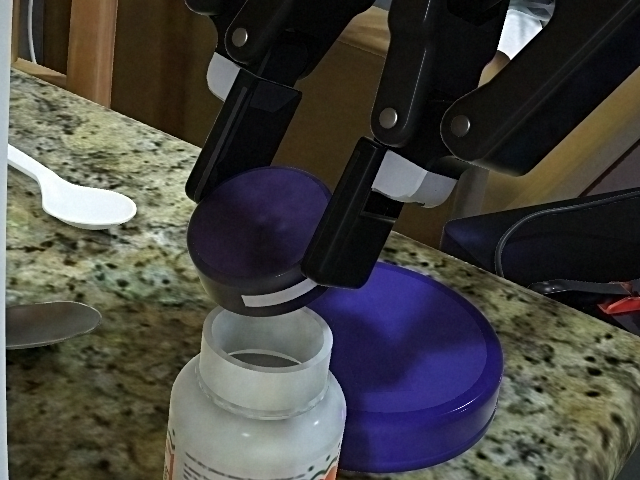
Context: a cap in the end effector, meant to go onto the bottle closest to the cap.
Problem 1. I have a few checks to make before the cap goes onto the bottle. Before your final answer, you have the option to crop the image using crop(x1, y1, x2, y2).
crop(90, 140, 420, 470)
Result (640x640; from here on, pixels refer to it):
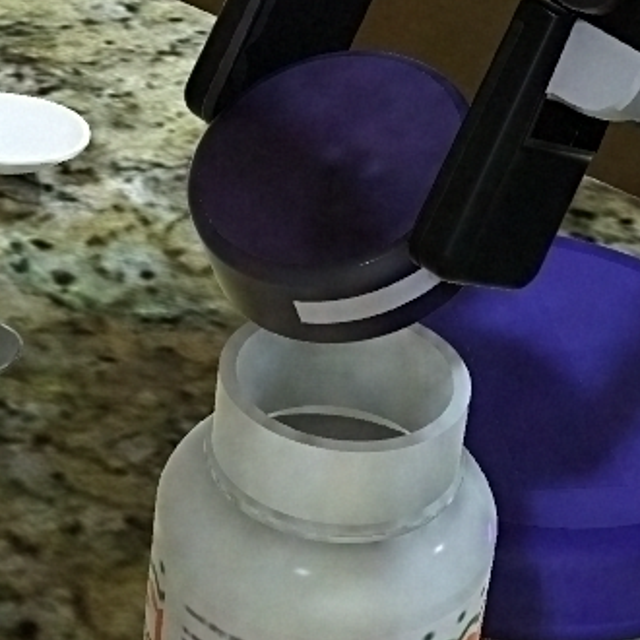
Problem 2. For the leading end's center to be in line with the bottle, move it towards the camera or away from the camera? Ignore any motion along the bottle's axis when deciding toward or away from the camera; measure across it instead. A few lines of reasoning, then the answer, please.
Leading end at (354, 226), bottle at (345, 374)
Gap along the axis ≈ 25.5 mm
Pushed straight on, it lands at (335, 378)
Its miss has a component of 6.1 px towards the camera
Scale that way ≈ 4.13 px/mm
Offset = 6.1 / 4.13 = 1.5 mm
=> Away
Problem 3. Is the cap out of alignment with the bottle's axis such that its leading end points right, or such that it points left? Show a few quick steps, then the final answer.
Leading end at (354, 226)
10 mm back along its center line: (338, 179)
If it were straight, that would be at (363, 163)
The difference has a component of 22.4 px left
At about 7.54 px/mm, that's 22.4 / 7.54 = 3.0 mm
Its rear end leans asin(3.0 / 10) = 17° that way, so its leading end points right
=> Right
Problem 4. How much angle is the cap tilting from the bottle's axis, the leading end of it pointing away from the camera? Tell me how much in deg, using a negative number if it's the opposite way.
20
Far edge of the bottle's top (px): (354, 303)
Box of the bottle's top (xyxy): [218, 302, 470, 452]
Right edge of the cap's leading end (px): (499, 217)
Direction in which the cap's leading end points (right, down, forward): [0.19, 0.63, 0.75]
